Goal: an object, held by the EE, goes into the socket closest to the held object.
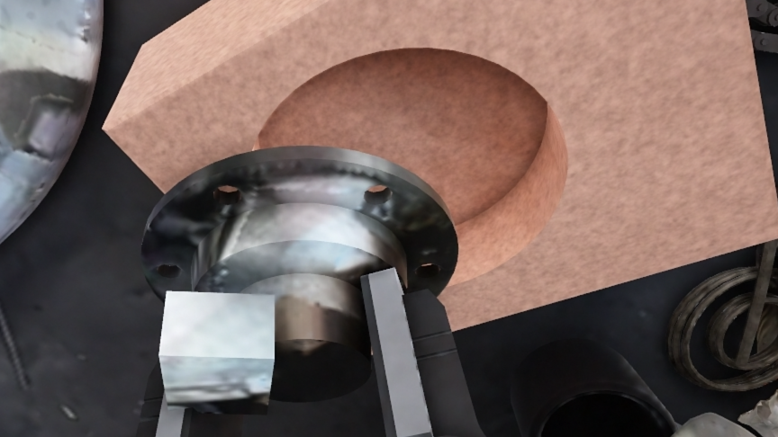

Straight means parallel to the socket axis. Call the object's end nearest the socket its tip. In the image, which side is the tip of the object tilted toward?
Left

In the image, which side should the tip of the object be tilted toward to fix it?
Right

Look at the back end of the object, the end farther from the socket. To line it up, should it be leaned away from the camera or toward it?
Toward it

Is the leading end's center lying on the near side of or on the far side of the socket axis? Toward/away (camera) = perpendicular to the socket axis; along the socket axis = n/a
far side

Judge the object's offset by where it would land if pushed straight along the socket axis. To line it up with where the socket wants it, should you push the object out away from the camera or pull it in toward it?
Pull in

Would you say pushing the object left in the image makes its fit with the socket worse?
Yes

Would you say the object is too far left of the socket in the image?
Yes
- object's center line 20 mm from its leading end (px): (300, 332)
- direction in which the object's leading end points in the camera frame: [0.00, -0.80, 0.60]
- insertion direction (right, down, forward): [0.10, -0.71, 0.69]
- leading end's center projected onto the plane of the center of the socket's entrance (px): (302, 202)
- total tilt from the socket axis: 9°
